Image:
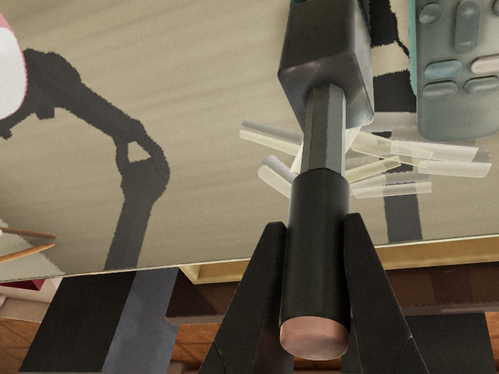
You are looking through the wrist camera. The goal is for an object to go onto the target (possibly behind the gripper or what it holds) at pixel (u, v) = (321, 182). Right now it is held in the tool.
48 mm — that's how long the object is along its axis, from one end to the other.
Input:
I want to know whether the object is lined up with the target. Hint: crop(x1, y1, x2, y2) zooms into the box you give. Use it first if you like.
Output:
crop(250, 120, 470, 340)
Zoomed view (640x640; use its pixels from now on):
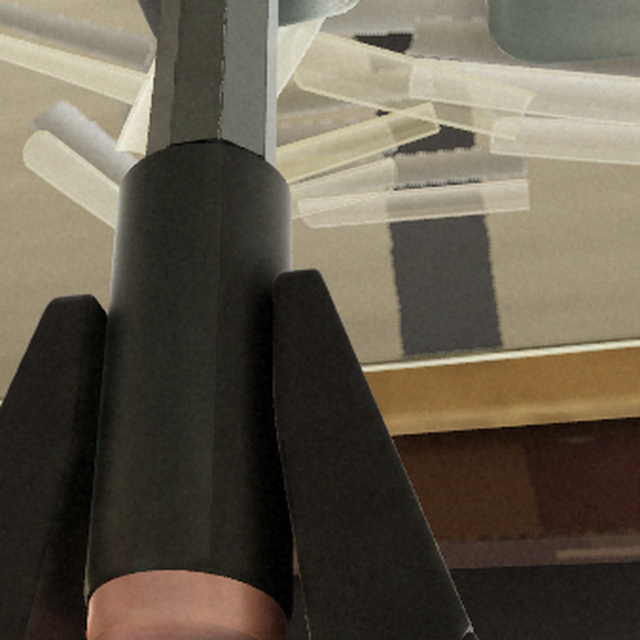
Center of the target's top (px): x=209, y=182
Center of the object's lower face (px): x=204, y=202
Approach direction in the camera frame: [0.15, -0.74, 0.66]
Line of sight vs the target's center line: 47°
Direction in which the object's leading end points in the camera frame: [0.13, -0.75, 0.65]
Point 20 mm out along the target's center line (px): x=199, y=347
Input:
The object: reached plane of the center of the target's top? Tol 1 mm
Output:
Yes
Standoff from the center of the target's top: 1 mm
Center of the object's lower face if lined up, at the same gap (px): x=208, y=187
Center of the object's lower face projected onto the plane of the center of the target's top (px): x=204, y=197
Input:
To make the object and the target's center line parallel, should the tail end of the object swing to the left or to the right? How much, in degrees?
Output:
Left, 1°
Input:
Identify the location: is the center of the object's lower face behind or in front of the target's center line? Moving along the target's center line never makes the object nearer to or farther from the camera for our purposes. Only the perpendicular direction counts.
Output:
Behind
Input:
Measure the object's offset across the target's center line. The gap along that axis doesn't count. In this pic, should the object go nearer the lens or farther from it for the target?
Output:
Nearer
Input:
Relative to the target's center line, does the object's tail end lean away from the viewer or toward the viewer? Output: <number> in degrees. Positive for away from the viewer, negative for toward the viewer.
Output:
1
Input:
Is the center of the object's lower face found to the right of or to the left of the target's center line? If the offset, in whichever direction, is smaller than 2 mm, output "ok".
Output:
ok
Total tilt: 1°
